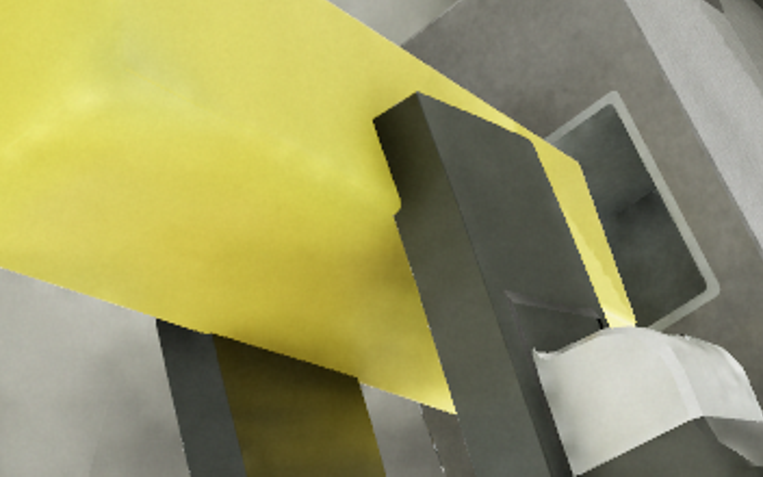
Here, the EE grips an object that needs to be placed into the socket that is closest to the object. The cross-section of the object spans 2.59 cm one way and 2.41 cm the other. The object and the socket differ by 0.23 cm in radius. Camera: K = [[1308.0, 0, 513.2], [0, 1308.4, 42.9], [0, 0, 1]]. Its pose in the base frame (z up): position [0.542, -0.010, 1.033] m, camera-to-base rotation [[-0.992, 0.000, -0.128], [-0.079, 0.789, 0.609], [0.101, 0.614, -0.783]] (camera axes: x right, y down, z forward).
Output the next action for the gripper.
Tilt the object's back end 8 degrees toward the bottom of the picture and 4 degrees to the near side, pivoting on its leading end. Turn it 3 degrees counterclockwise, as seen from its back end. Shift the object 6 mm toward the top of the picture. Then guide it straight in.
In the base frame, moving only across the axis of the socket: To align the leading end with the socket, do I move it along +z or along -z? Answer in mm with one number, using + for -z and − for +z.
4
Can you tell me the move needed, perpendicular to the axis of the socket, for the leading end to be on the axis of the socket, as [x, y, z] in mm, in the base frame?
[-1.6, -3.9, -3.8]
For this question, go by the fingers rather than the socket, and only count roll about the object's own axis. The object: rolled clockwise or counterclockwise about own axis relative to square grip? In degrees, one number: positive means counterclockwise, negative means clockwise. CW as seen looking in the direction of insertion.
1
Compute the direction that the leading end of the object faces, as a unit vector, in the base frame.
[-0.63, 0.72, -0.28]
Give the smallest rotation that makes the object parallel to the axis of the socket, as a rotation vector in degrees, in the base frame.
[-7, -5, 2]
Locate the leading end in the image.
[524, 288]
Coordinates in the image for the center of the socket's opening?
[566, 252]
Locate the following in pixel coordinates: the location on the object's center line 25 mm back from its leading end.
[405, 231]
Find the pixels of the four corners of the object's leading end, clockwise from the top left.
[424, 255], [579, 161], [639, 326], [467, 420]
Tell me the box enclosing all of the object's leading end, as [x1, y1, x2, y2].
[424, 161, 639, 420]
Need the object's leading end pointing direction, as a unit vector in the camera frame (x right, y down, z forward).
[0.54, 0.40, 0.74]
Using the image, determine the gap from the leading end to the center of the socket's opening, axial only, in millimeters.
8
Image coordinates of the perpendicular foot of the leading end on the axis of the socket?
[536, 244]
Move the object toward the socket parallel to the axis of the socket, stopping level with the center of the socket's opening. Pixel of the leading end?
[555, 294]
